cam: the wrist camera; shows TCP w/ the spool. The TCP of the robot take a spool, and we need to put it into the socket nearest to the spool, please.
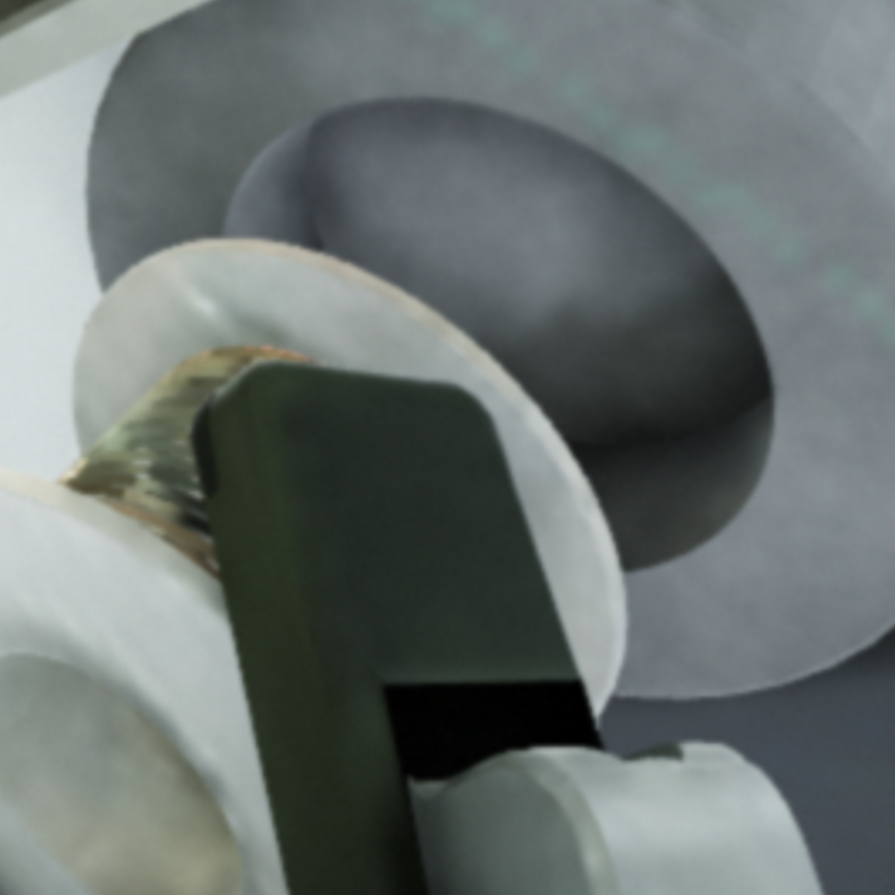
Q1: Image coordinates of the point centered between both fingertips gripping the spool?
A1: (114, 533)

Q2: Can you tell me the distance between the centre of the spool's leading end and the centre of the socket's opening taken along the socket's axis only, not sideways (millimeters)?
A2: 20.1 mm

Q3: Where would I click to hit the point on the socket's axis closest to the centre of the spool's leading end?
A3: (385, 503)

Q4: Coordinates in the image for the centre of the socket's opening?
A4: (475, 349)

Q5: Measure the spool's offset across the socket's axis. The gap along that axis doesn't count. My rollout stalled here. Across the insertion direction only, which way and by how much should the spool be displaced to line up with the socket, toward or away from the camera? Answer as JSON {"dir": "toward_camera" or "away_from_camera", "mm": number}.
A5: {"dir": "toward_camera", "mm": 4.5}

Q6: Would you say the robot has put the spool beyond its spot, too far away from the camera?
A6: Yes

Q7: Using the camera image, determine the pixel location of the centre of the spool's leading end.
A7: (330, 509)

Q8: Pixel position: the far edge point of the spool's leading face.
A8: (240, 662)

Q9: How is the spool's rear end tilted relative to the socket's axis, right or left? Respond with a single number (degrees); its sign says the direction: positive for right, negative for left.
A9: -6

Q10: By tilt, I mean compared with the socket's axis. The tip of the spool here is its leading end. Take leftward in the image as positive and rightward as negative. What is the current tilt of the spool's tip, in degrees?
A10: -6°

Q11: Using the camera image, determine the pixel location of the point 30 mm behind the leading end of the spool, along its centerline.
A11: (108, 782)
